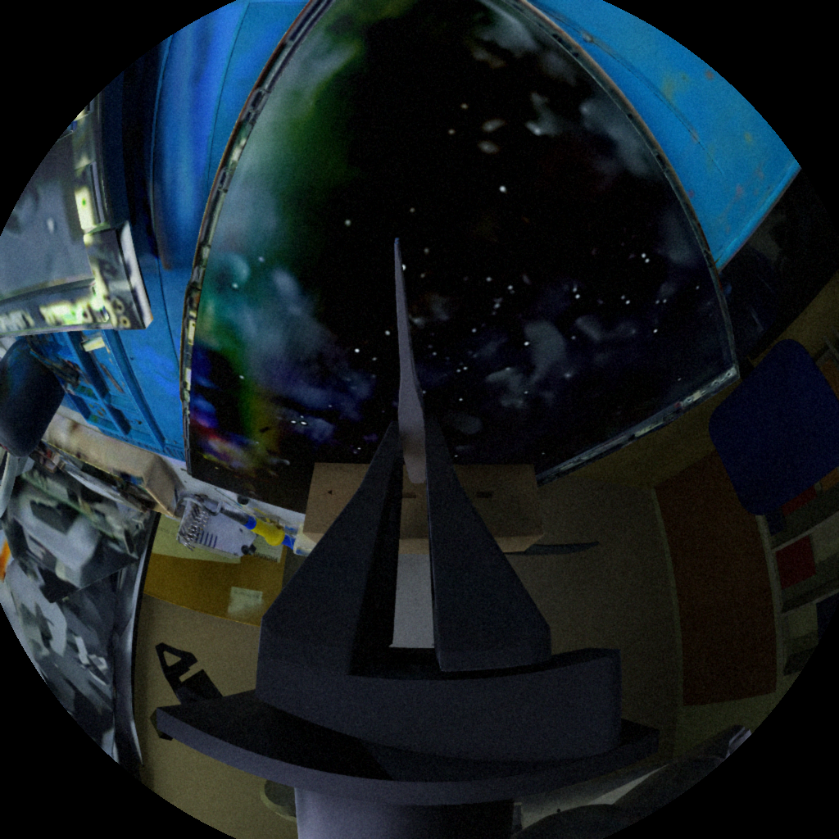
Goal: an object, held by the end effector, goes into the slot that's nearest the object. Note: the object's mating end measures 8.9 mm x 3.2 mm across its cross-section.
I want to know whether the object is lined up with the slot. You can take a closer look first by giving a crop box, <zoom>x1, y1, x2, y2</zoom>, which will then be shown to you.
<zoom>370, 420, 470, 520</zoom>
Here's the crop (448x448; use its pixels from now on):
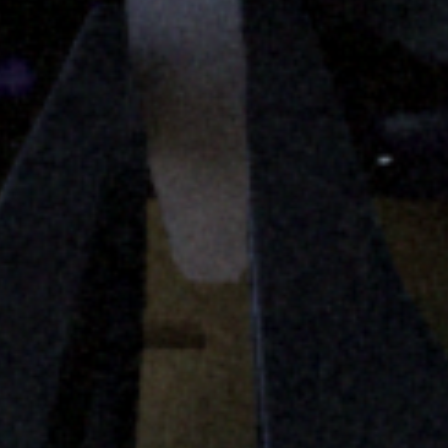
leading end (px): (213, 271)
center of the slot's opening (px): (163, 334)
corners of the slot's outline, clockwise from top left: (123, 318), (204, 320), (204, 350), (121, 348)
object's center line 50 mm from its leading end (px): (192, 66)
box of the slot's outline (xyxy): [121, 318, 204, 350]
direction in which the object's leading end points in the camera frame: [0.03, 0.49, 0.87]
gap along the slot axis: 10.5 mm
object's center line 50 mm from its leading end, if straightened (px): (200, 10)
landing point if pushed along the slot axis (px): (215, 308)
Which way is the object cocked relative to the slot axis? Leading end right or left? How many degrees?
right, 1 degree
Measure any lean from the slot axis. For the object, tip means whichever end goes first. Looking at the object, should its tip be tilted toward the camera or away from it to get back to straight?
toward
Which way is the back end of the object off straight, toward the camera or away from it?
Toward the camera, by 6°.
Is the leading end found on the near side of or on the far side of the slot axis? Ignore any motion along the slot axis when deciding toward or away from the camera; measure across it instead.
far side
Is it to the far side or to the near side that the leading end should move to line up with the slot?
near side
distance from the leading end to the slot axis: 6.8 mm
